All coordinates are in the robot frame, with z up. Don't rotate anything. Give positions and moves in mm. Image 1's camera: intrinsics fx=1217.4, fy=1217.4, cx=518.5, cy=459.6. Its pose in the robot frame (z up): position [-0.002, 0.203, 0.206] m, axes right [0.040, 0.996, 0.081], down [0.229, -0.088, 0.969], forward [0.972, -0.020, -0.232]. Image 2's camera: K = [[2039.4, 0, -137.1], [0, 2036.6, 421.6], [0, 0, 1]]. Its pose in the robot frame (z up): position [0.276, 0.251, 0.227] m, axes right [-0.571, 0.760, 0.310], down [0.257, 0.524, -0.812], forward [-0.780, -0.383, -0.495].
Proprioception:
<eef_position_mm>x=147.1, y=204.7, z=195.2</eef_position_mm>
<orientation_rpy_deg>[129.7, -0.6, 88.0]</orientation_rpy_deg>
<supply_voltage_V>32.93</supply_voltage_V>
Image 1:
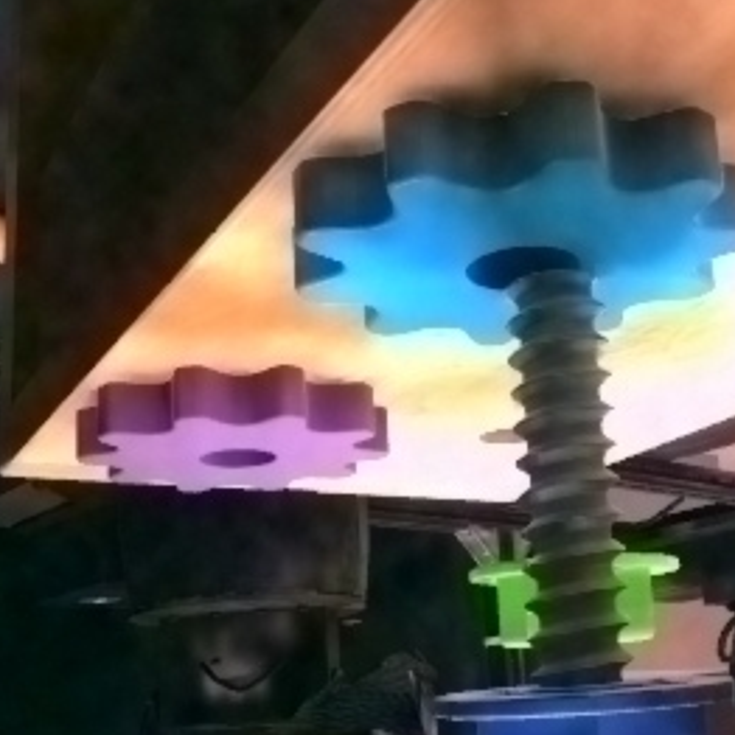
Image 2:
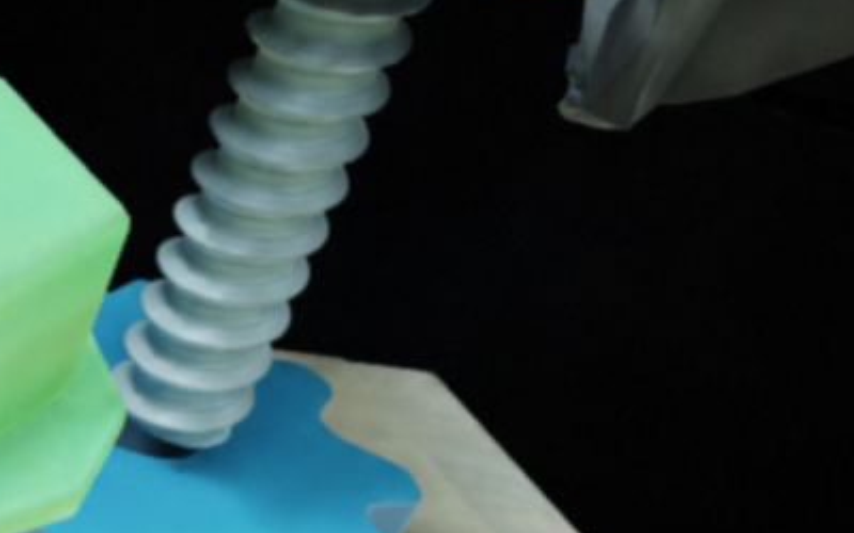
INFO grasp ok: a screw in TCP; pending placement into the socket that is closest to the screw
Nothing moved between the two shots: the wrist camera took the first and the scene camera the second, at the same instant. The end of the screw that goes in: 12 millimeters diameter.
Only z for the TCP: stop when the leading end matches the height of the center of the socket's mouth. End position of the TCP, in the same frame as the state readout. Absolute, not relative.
x=147.1, y=204.7, z=193.6

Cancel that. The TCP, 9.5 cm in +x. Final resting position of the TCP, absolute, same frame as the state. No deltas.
x=242.1, y=204.7, z=195.2

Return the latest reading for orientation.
[129.7, -0.6, 88.0]
